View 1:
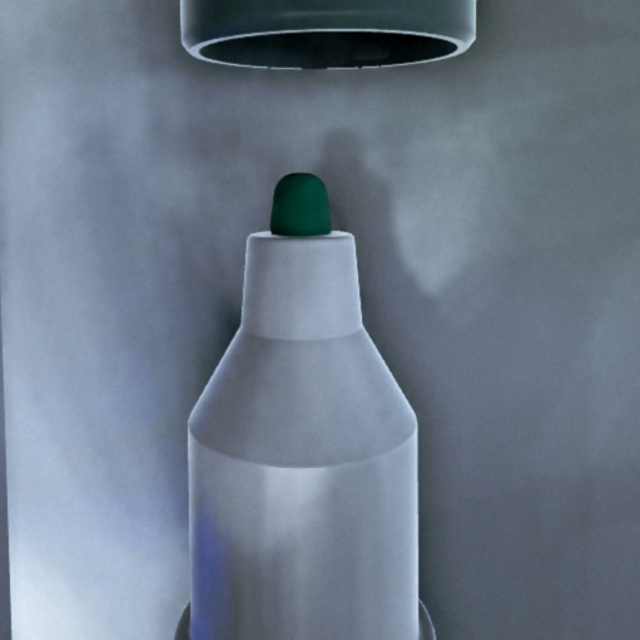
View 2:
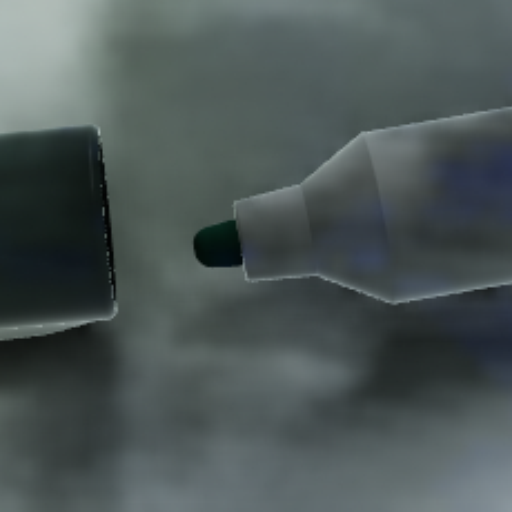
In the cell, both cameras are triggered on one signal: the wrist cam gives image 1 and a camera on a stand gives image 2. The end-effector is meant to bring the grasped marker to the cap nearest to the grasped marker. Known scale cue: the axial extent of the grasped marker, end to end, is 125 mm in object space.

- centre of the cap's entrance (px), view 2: [107, 220]
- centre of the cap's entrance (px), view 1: [327, 53]
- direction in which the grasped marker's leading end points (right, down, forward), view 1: [-0.01, -1.00, -0.02]
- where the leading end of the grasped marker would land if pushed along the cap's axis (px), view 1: [299, 60]
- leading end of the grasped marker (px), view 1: [300, 172]

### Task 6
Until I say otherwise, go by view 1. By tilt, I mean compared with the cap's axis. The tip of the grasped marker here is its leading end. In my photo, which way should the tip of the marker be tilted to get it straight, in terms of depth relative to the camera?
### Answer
Toward the camera

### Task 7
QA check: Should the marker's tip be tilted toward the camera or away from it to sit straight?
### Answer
The tip should be tilted 4° toward the camera.
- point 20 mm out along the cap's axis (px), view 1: [328, 377]
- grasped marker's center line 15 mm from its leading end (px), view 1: [301, 399]
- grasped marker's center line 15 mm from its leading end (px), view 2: [364, 220]

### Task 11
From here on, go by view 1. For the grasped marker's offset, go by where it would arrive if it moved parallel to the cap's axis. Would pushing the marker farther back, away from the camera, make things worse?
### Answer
Yes
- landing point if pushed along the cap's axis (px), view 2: [110, 258]
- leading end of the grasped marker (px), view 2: [194, 249]
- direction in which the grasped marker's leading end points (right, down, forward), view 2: [-0.99, 0.17, 0.01]
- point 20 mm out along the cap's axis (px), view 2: [335, 197]
